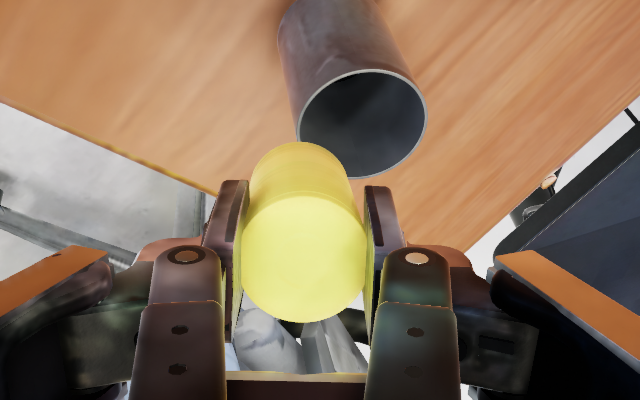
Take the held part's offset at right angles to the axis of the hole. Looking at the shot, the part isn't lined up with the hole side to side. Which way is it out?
Left
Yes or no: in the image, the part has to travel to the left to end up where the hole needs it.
No
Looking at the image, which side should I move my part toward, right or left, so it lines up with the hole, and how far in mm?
Right, 24.2 mm
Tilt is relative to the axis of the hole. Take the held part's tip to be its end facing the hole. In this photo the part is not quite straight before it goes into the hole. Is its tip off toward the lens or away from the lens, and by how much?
Away from the lens, 26°
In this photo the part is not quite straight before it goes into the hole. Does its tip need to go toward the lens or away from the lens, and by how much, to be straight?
Toward the lens, 26°
